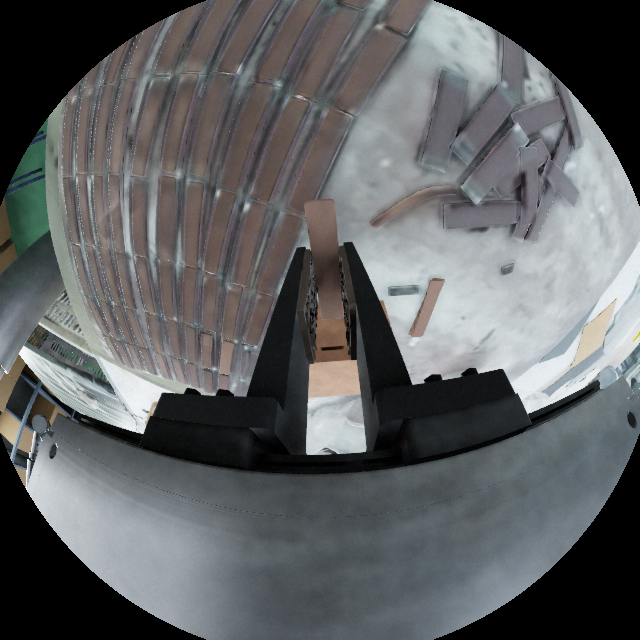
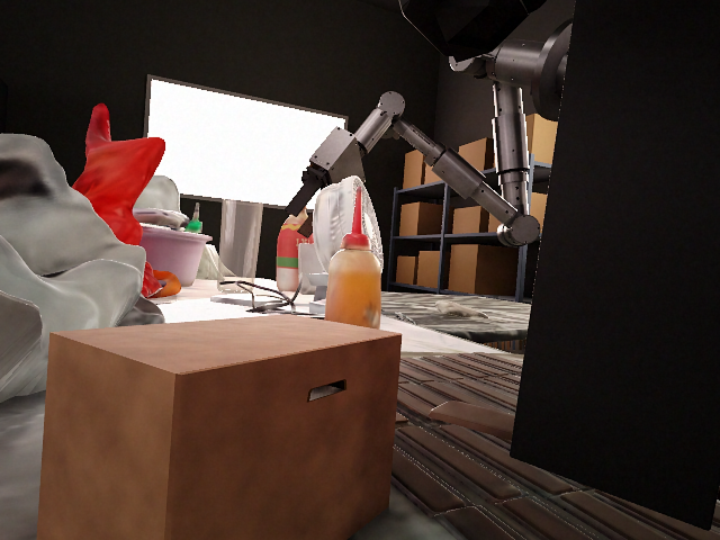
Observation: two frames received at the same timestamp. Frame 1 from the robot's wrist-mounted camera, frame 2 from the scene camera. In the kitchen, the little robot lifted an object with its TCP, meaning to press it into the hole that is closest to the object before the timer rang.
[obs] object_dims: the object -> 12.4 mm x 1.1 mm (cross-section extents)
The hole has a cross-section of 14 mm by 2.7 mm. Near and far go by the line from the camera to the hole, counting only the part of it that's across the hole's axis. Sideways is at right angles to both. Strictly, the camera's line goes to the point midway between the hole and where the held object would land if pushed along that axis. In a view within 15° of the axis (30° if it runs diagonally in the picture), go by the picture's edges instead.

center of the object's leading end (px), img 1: [332, 319]
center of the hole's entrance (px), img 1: [332, 348]
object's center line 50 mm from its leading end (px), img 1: [323, 234]
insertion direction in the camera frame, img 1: [0.12, 0.71, 0.70]
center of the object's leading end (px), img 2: [438, 406]
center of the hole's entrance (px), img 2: [328, 389]
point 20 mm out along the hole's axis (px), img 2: [398, 409]
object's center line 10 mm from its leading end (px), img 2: [485, 419]
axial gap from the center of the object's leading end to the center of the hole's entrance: 30.3 mm
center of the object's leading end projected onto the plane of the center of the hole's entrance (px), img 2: [323, 376]
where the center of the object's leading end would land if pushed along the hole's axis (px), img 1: [336, 352]

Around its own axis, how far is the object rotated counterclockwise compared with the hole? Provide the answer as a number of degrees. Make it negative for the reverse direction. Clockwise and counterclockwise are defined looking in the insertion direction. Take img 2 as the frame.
0

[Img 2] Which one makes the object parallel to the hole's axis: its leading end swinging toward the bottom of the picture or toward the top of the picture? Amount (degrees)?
0°

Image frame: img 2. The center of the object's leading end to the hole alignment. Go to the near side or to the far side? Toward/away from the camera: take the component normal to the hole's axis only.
far side

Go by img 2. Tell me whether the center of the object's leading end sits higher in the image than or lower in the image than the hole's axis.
higher

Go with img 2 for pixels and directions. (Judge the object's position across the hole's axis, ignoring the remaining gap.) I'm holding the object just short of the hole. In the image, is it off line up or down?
up
